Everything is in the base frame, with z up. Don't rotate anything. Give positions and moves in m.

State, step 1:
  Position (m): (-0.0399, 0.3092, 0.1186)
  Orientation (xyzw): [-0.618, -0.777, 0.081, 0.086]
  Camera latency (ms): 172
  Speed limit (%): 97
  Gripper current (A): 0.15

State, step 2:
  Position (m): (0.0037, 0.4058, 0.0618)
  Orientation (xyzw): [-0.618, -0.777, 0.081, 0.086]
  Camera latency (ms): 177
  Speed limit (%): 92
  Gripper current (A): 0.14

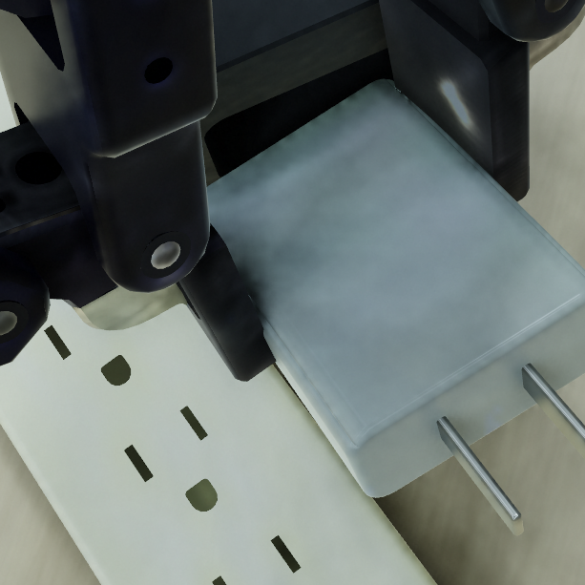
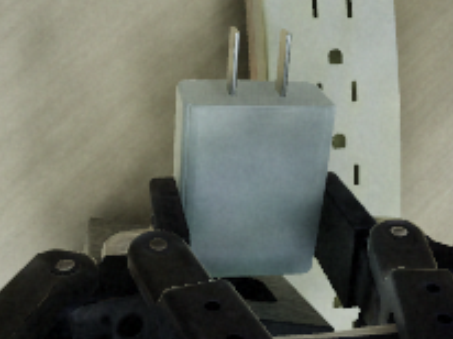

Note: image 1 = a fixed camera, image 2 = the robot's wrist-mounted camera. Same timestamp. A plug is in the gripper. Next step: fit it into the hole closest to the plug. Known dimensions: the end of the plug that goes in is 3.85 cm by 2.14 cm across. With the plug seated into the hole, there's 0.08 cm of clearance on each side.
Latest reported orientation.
[-0.618, -0.777, 0.081, 0.086]
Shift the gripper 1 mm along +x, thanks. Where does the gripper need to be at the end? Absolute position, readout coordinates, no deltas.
(0.0047, 0.4058, 0.0618)
